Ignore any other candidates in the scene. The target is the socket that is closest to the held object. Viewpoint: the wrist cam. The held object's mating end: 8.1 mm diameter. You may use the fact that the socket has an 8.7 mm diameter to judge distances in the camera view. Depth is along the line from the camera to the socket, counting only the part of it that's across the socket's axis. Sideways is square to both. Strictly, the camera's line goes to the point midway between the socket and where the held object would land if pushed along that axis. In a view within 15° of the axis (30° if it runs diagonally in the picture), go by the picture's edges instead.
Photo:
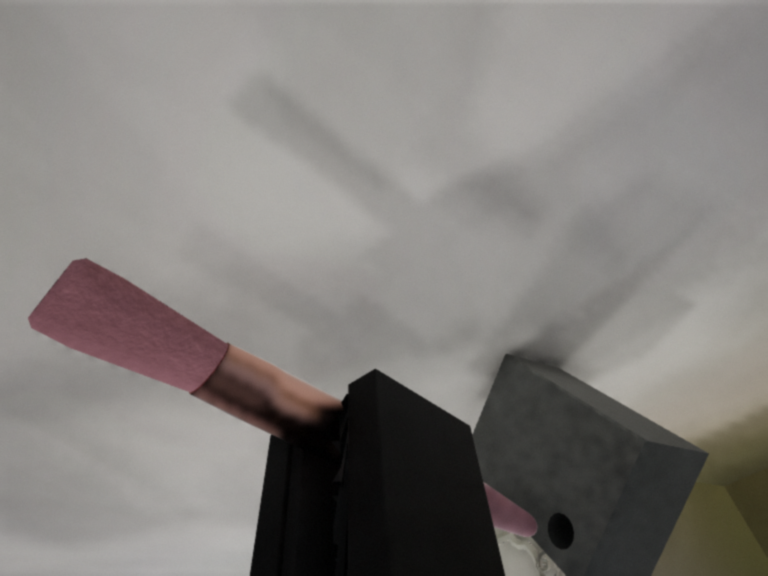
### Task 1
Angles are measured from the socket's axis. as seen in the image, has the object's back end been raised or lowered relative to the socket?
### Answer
it's been raised.
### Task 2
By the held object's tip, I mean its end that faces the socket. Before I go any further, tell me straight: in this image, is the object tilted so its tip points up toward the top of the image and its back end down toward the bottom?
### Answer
No
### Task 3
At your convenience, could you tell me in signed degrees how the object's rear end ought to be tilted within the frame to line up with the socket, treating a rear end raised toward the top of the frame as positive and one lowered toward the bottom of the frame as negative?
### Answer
-11°
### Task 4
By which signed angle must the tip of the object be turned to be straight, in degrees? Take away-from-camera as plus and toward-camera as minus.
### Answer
-15°
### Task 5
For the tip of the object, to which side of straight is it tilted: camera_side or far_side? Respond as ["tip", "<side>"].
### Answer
["tip", "far_side"]
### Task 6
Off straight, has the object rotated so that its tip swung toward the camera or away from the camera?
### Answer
Away from the camera
